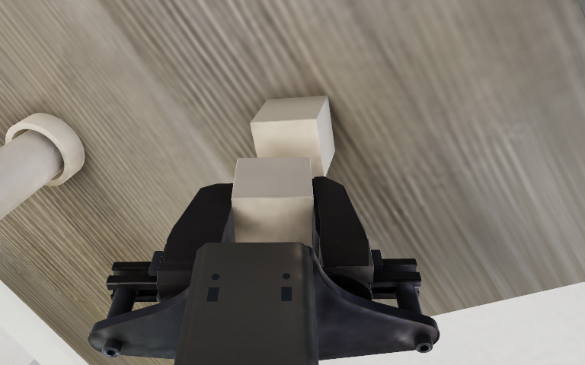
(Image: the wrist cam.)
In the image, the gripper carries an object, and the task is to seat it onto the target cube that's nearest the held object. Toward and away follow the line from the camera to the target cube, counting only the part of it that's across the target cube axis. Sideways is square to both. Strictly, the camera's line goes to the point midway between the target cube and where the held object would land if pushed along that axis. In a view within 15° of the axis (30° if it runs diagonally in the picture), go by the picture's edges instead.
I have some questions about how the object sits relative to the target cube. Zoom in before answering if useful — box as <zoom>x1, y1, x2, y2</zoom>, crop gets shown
<zoom>190, 90, 390, 290</zoom>
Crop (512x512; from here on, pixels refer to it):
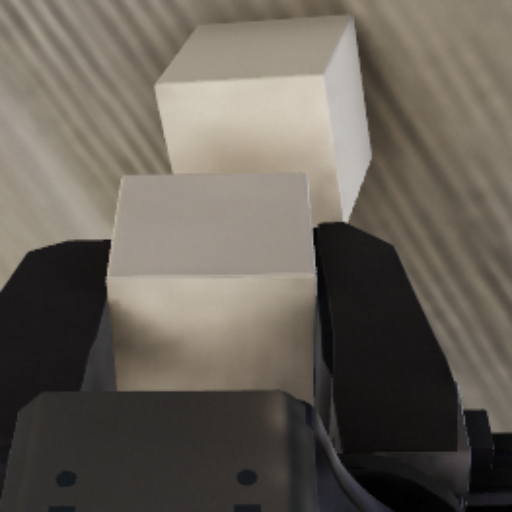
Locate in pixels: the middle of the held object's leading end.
x=217, y=250
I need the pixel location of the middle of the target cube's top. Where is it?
x=250, y=159
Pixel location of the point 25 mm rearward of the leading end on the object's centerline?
x=215, y=347
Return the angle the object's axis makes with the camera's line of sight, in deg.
35°
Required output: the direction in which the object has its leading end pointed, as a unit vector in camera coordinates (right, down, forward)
[-0.02, -0.56, 0.83]
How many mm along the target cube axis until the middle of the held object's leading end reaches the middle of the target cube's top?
20.9 mm
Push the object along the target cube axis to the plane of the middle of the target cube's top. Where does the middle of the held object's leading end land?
x=249, y=188
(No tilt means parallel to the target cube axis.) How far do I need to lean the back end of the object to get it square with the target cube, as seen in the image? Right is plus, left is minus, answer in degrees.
-15°
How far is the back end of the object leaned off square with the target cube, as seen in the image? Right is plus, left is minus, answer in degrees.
15°
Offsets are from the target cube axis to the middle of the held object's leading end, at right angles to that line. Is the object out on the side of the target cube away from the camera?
Yes
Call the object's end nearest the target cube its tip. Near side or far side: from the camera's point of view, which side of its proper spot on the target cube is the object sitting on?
Far side
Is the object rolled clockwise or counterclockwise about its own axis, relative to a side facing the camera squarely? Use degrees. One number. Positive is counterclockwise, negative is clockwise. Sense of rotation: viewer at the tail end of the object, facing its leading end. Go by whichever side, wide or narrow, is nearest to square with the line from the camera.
2
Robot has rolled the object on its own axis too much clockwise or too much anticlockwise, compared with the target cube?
clockwise
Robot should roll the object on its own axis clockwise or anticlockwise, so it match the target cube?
anticlockwise
